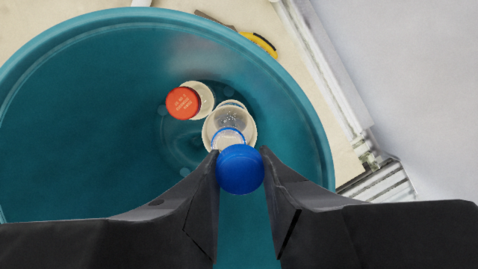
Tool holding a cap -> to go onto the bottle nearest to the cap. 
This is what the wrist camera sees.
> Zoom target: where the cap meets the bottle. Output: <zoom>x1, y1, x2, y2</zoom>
<zoom>190, 120, 290, 220</zoom>
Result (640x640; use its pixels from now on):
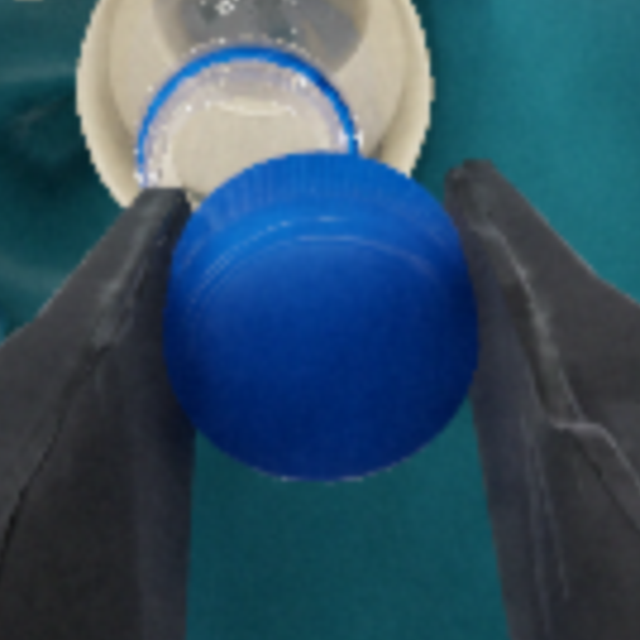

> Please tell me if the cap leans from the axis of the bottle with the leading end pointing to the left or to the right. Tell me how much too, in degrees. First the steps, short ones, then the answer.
Leading end at (319, 289)
10 mm back along its center line: (321, 339)
If it were straight, that would be at (322, 326)
The difference has a component of 0.1 px to the right
At about 10.57 px/mm, that's 0.1 / 10.57 = 0.0 mm
Its tail end leans asin(0.0 / 10) = 0° that way
Answer: 0 deg

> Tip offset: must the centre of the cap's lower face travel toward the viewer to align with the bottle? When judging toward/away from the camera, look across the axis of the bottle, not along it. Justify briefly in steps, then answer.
Leading end at (319, 289), bottle at (245, 182)
Gap along the axis ≈ 35.8 mm
Pushed straight on, it lands at (311, 192)
Its miss has a component of 9.4 px away from the viewer
Scale that way ≈ 7.57 px/mm
Offset = 9.4 / 7.57 = 1.2 mm
Answer: Yes

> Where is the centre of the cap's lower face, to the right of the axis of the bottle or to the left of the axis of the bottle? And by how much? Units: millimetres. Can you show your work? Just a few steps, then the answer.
Leading end at (319, 289), bottle at (245, 182)
Gap along the axis ≈ 35.8 mm
Pushed straight on, it lands at (311, 192)
Its miss has a component of 66.4 px to the right
Scale that way ≈ 7.79 px/mm
Offset = 66.4 / 7.79 = 8.5 mm
Answer: 8.5 mm right

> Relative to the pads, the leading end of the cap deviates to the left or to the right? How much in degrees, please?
1 deg left
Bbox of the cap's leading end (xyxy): [169, 149, 468, 418]
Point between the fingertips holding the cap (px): (313, 159)
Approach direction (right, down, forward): [-0.02, -0.20, 0.98]
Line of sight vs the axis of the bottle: 16 deg
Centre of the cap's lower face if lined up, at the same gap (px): (235, 277)
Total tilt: 8 deg
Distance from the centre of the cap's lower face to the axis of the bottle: 8.6 mm
